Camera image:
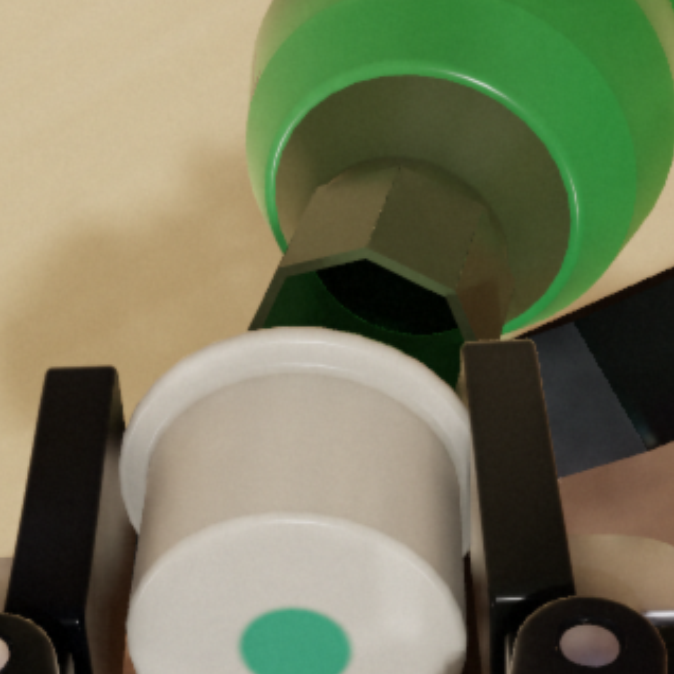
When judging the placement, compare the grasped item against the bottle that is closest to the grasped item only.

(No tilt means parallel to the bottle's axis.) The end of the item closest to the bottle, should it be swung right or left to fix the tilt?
It should be swung right.
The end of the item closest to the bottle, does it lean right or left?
It leans left.
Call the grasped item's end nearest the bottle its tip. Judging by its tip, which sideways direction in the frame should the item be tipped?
Right
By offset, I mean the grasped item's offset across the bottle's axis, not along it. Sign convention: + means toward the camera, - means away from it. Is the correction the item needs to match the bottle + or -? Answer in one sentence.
The correction is -.
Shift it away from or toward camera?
Away
